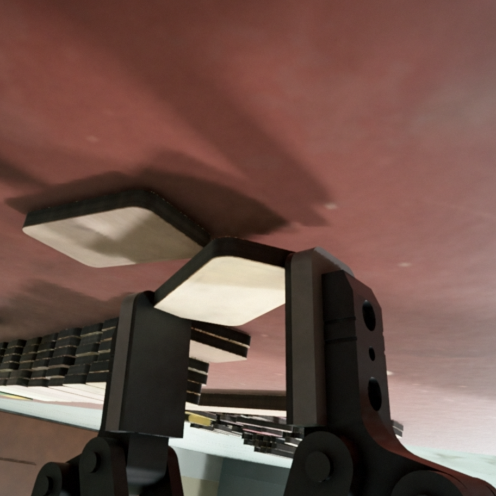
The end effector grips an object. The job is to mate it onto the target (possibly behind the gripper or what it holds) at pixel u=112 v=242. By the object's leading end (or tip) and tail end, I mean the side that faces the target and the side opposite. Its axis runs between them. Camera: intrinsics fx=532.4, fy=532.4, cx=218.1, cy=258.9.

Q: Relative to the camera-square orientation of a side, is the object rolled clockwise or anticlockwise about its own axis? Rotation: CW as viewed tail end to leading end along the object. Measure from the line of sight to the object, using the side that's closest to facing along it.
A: Clockwise

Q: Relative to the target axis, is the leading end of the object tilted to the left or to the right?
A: Left

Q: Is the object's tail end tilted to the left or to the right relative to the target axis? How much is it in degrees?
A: Right, 7.0°

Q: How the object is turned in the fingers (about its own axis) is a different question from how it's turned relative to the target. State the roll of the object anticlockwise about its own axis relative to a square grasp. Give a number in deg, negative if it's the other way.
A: 26.0

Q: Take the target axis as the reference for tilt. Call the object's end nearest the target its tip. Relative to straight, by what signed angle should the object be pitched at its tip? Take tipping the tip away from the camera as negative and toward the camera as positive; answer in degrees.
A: +2.6°

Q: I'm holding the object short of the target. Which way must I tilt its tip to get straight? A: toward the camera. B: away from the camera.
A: A

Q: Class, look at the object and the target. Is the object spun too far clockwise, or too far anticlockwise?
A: anticlockwise

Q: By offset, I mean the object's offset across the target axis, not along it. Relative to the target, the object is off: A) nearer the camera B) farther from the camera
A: A

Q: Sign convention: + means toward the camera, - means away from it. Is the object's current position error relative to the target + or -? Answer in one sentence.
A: The error is +.
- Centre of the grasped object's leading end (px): (230, 279)
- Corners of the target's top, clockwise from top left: (14, 228), (141, 204), (216, 256), (92, 268)
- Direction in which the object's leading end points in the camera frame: [0.05, -0.92, 0.39]
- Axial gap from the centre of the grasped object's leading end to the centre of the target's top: 0.50 cm
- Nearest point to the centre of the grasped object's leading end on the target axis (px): (108, 259)
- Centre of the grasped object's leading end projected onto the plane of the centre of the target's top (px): (233, 261)
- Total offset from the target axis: 3.28 cm
